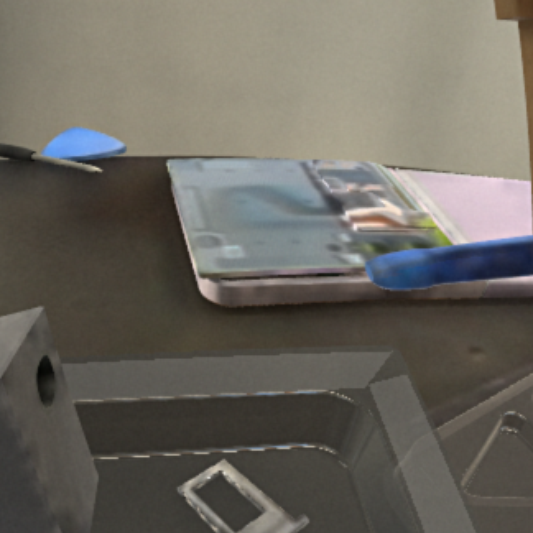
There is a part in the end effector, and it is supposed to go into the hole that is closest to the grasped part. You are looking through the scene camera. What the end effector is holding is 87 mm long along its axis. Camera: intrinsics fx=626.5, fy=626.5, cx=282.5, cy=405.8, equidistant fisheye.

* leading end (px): [365, 275]
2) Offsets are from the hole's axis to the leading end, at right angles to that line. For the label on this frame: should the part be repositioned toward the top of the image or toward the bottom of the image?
Bottom
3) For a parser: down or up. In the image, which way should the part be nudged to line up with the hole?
down
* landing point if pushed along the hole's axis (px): [39, 344]
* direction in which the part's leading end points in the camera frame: [-0.98, 0.19, -0.08]
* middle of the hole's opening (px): [46, 381]
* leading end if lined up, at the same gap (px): [373, 311]
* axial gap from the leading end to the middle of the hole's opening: 42.6 mm
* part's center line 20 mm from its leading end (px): [503, 255]
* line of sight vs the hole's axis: 74°
